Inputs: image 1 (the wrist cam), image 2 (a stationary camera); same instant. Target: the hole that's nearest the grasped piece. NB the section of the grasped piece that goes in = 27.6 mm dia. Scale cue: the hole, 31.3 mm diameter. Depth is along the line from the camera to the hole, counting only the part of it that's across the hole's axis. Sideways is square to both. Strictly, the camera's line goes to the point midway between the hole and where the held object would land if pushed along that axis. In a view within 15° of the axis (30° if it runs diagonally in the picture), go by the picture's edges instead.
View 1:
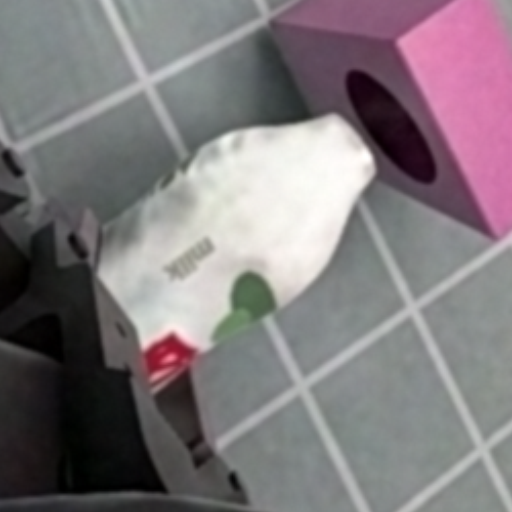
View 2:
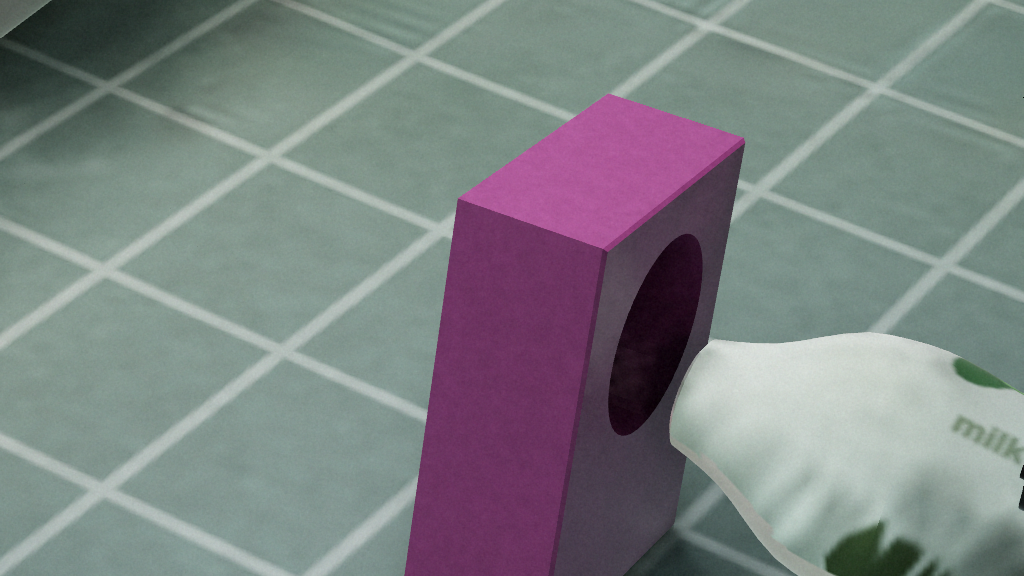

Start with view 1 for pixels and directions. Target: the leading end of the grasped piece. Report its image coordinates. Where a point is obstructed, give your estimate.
(355, 141)
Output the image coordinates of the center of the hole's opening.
(388, 126)
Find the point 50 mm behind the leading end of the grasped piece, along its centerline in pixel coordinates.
(176, 271)
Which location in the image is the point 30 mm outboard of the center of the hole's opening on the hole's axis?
(283, 204)
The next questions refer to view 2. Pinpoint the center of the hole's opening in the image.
(656, 335)
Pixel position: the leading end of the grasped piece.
(690, 390)
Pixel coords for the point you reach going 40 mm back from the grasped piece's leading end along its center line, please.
(940, 494)
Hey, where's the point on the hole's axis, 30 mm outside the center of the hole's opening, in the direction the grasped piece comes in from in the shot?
(844, 402)
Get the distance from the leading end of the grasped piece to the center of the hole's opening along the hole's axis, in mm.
6.1 mm
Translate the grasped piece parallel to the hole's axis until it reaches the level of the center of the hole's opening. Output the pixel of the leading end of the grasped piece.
(653, 377)
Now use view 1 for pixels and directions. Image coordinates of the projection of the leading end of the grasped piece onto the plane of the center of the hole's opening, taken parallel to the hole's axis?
(375, 127)
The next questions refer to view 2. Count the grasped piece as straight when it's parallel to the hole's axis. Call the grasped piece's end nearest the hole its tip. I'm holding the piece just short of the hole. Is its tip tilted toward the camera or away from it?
Toward the camera.
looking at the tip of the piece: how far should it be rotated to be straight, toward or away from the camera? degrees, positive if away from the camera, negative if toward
+3°
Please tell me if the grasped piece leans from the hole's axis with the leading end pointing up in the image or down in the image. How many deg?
Up, 3 degrees
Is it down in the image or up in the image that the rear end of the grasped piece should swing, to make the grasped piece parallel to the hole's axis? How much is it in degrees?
Up, 3 degrees
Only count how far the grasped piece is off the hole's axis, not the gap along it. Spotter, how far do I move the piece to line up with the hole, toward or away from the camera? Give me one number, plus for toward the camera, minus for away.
+5.6 mm
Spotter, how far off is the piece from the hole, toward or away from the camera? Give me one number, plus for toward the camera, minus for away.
-5.6 mm
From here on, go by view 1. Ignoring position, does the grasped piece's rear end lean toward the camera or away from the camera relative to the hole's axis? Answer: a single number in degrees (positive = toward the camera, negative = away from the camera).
-4
